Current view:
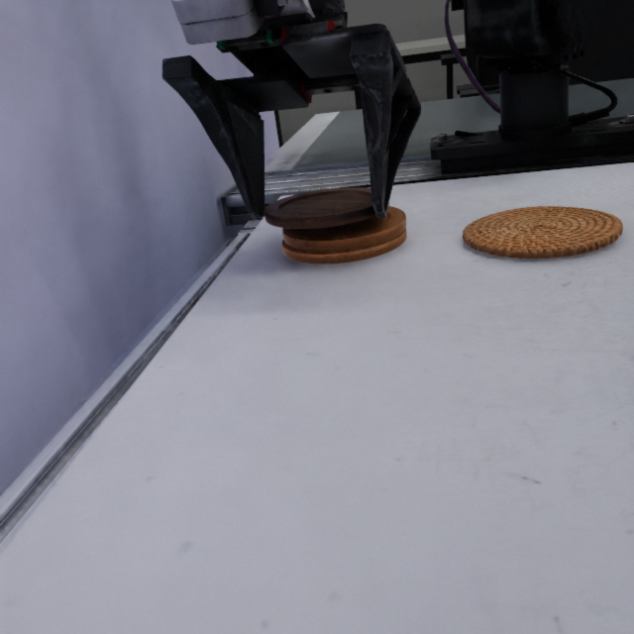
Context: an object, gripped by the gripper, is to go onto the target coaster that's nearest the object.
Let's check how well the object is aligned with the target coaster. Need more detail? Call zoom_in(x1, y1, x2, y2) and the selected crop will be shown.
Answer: zoom_in(140, 100, 450, 410)
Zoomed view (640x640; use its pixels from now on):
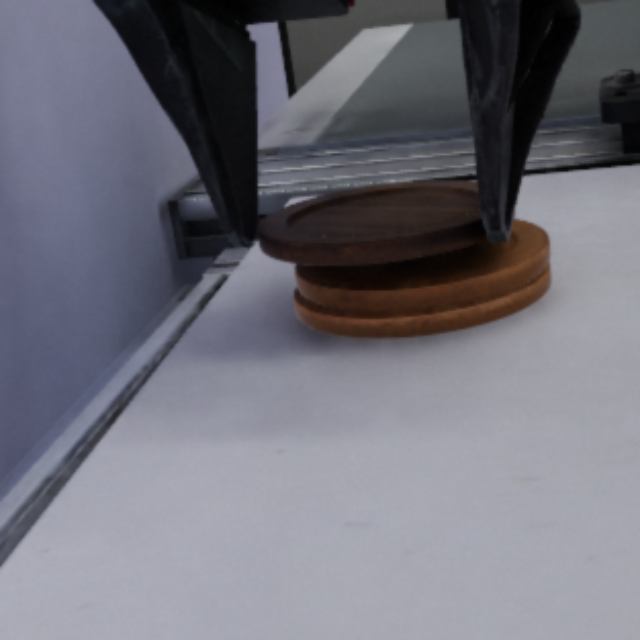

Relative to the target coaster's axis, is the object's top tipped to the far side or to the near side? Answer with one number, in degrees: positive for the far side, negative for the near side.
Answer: 1.1

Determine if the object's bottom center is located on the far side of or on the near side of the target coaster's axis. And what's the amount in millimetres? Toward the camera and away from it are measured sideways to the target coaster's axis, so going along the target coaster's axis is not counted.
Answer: Hard to tell from this view: somewhere between 7 mm to the near side and 5 mm to the far side. I'd look again from closer, or from another side.

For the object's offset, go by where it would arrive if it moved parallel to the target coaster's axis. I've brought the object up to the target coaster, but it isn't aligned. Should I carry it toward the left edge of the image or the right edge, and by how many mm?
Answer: The right edge, 11 mm
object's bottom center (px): [387, 230]
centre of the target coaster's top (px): [420, 249]
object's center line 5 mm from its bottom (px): [385, 216]
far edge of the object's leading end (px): [384, 203]
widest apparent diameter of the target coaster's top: 256 px
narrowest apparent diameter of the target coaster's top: 69 px
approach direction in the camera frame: [0.13, 0.91, 0.39]
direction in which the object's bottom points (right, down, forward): [0.12, 0.92, 0.37]
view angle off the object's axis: 76.7°
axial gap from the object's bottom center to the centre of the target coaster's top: 8 mm
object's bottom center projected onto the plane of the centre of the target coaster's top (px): [389, 251]
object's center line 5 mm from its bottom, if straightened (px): [385, 216]
